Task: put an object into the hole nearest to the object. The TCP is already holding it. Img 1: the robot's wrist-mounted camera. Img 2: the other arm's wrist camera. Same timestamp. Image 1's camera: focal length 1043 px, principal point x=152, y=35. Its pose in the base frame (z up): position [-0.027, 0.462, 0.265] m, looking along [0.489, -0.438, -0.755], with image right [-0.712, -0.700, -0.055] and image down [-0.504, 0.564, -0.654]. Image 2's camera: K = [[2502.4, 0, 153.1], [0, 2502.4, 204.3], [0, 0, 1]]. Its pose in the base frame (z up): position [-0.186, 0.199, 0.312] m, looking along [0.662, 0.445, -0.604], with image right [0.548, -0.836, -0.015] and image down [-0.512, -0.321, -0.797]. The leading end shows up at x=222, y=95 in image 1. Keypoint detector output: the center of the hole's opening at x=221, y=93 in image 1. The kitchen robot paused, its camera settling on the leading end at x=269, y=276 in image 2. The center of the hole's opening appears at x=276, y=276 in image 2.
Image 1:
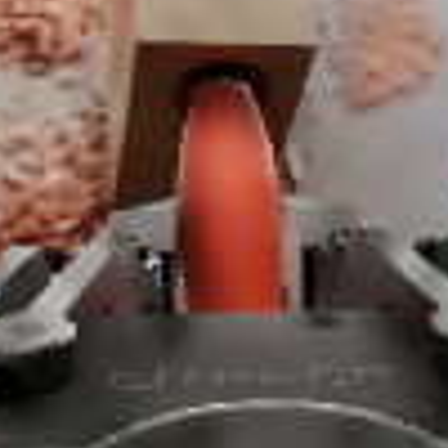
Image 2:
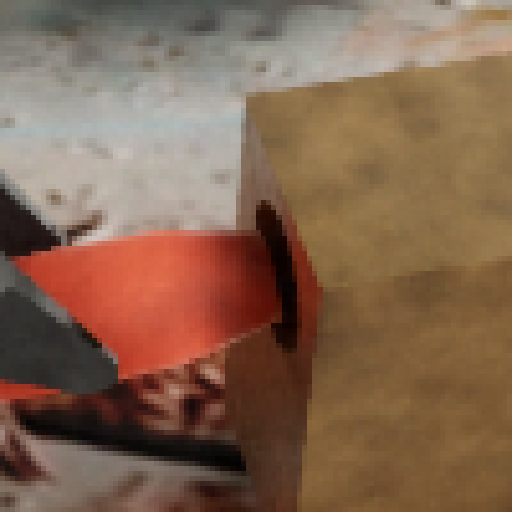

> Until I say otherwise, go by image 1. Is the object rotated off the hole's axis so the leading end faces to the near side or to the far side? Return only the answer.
Near side
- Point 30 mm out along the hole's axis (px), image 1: x=235, y=202
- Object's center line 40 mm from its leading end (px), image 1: x=230, y=255
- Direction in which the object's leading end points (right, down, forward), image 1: [-0.01, -0.81, 0.58]
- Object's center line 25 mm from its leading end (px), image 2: x=110, y=309
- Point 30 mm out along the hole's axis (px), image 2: x=87, y=309
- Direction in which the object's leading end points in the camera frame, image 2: [0.98, -0.20, 0.09]
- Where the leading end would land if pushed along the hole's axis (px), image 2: x=276, y=274
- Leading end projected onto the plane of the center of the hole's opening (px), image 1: x=221, y=92
